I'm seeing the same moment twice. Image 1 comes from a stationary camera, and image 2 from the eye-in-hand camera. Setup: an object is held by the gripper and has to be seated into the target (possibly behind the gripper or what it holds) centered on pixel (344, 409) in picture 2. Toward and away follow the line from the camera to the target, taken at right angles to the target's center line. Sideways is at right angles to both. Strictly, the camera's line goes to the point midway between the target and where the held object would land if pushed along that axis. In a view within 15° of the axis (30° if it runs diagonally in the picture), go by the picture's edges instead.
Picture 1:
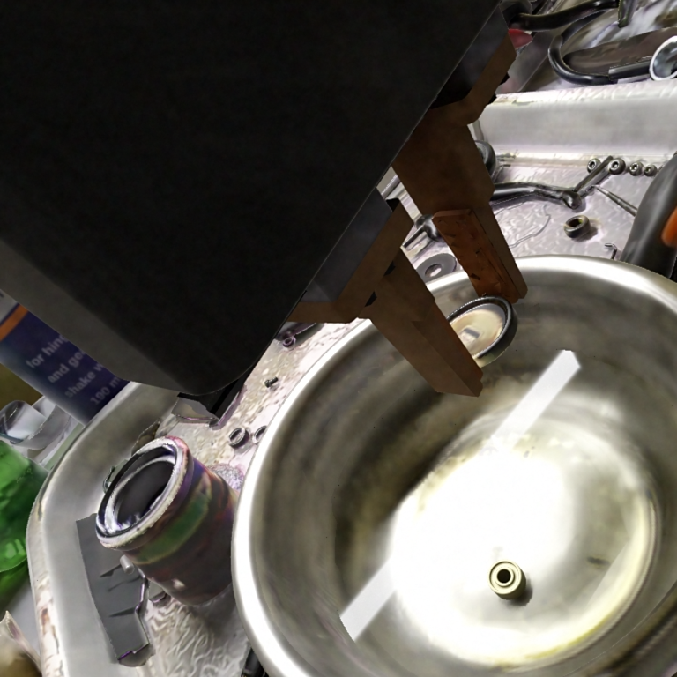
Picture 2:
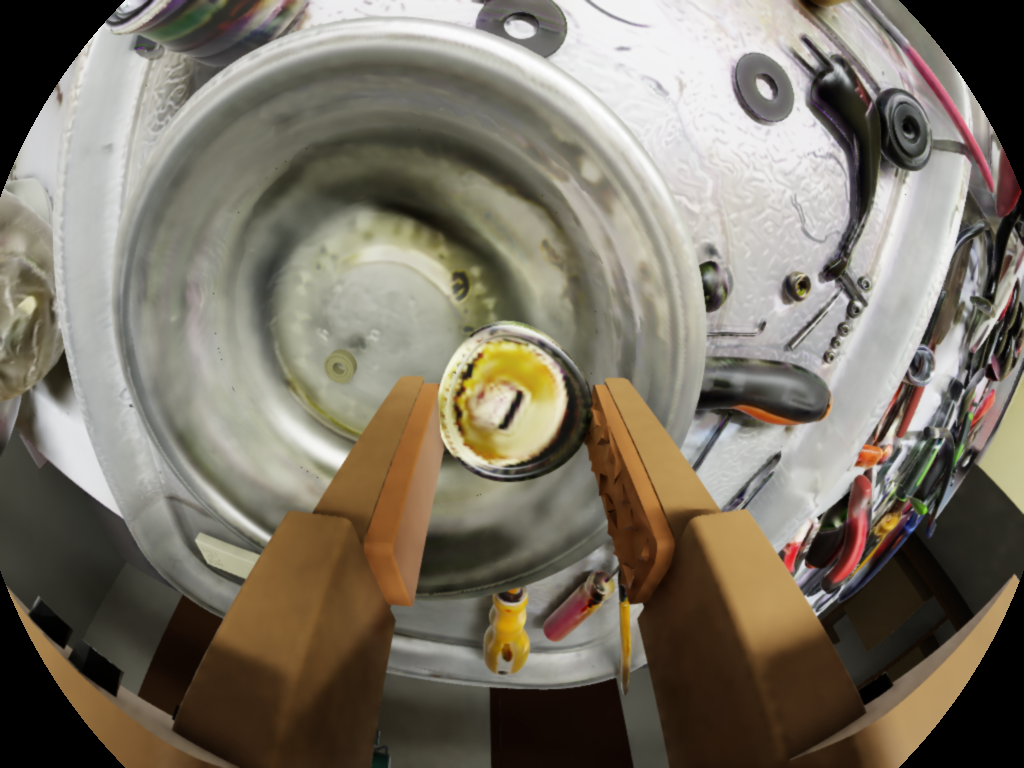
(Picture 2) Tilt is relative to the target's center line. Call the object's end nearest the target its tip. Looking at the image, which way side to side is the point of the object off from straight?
Right

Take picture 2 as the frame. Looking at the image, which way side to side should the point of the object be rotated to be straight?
Left

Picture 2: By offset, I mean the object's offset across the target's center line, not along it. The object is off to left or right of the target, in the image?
Right

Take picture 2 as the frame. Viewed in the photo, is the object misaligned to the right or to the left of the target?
Right

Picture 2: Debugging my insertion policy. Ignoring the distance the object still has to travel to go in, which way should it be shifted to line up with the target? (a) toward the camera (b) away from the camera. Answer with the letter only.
b

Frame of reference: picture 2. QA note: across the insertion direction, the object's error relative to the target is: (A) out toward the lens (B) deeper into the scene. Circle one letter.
A

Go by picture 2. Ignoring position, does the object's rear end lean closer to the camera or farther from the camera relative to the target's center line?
closer

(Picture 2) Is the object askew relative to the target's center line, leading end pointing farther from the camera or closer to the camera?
farther
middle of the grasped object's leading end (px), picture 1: x=474, y=340
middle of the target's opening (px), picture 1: x=444, y=441
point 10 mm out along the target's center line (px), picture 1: x=428, y=419
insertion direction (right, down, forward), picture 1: [0.53, 0.65, 0.54]
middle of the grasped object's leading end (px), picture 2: x=509, y=400
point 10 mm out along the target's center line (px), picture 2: x=325, y=439
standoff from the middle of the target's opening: 3.5 mm
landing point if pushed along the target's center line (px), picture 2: x=509, y=390
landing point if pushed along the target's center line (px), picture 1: x=479, y=347
